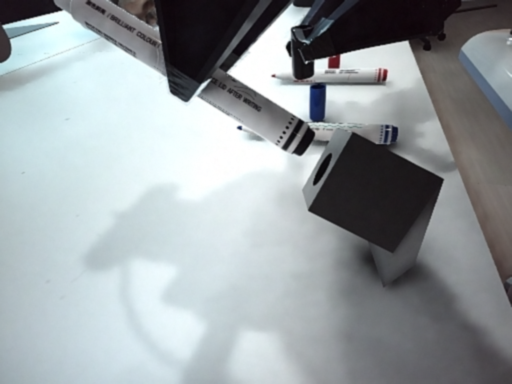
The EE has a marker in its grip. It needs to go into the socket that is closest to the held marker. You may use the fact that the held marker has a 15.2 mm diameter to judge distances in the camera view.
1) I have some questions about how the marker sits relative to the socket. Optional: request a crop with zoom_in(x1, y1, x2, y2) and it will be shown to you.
zoom_in(170, 50, 380, 260)
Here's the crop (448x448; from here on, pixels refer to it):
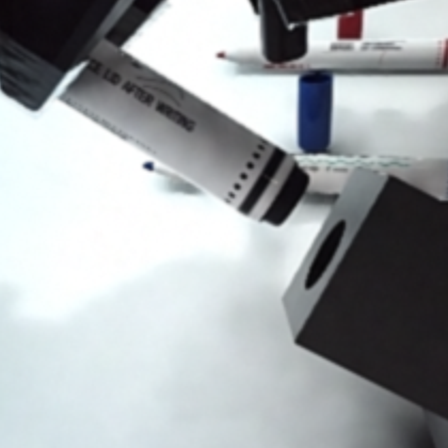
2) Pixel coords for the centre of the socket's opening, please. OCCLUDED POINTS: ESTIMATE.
[324, 254]
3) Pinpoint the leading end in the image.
[294, 202]
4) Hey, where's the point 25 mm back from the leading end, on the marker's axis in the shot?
[190, 137]
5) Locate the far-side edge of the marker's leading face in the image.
[291, 202]
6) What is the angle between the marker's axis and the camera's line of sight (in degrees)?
84
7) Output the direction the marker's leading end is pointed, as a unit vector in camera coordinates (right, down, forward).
[0.85, 0.52, 0.05]
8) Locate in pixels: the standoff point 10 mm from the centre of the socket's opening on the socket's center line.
[283, 233]
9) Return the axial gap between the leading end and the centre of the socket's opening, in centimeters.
1.2
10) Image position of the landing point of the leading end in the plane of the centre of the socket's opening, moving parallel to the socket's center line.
[345, 228]
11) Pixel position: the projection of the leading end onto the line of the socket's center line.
[276, 230]
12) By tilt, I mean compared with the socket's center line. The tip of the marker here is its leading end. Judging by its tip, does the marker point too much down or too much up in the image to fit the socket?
down
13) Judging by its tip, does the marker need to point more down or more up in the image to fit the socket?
up
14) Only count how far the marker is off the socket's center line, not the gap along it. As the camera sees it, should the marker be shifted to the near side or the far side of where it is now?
the far side
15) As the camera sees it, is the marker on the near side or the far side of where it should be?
the near side
